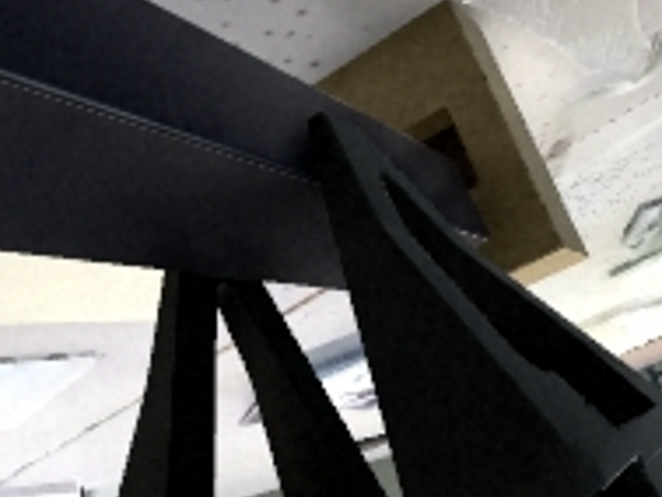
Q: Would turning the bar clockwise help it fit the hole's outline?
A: Yes.
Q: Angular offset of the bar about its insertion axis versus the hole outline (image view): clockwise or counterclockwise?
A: counterclockwise
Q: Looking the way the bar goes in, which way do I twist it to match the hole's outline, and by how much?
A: Clockwise, 4°
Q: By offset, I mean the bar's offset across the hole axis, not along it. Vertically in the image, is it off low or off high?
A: Low
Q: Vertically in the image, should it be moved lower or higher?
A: Higher
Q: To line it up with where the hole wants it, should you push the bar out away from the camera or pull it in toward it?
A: Push out
